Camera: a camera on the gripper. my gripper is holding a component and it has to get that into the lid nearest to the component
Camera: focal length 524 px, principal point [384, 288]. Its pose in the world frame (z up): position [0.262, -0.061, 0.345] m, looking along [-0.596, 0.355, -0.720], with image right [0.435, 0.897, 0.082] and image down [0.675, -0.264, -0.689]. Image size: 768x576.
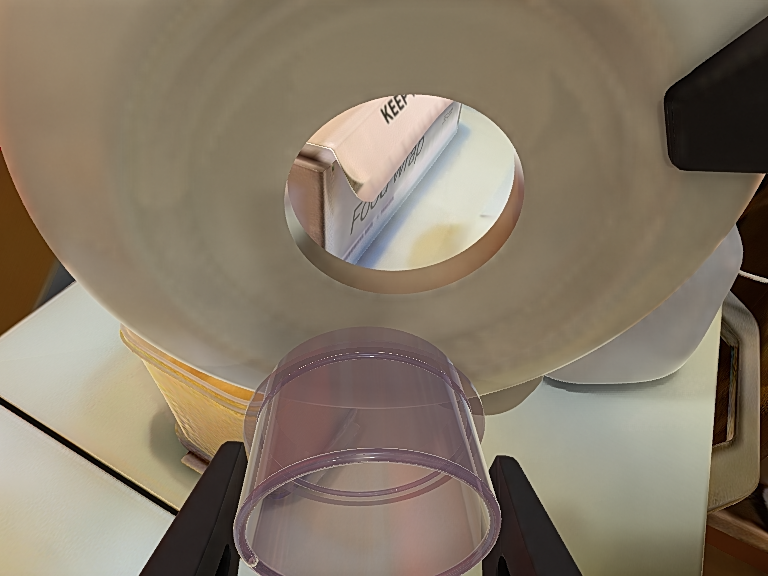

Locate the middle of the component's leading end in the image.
[364, 401]

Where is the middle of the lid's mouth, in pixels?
[408, 230]

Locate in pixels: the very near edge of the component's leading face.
[354, 326]

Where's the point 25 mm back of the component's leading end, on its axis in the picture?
[368, 514]

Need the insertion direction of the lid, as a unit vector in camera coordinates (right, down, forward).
[-0.06, -0.70, 0.71]

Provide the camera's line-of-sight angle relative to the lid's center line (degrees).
39 degrees

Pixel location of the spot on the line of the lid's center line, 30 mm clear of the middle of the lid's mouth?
[429, 365]

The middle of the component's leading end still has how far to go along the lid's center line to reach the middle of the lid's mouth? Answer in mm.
13.1 mm

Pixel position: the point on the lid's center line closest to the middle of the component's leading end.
[415, 281]

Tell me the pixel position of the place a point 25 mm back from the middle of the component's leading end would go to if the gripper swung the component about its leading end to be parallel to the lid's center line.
[369, 525]

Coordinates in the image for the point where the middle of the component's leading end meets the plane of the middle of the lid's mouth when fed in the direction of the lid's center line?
[362, 351]

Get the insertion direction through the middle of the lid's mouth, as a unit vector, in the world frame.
[-0.92, 0.38, -0.04]

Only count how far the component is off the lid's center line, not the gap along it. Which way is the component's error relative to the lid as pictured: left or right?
Left

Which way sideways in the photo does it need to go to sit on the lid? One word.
right

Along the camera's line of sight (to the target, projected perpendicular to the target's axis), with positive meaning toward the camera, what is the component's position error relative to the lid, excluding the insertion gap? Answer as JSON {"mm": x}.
{"mm": -33.1}

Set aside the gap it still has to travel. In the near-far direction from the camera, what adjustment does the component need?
Move it nearer the camera.

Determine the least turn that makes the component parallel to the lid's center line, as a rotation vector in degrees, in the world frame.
[3, 8, 1]

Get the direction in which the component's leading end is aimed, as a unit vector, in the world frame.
[-0.90, 0.39, -0.19]

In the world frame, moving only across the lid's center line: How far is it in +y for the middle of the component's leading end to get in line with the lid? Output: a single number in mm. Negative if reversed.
6.5

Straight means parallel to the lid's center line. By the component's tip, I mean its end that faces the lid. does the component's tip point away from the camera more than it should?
yes
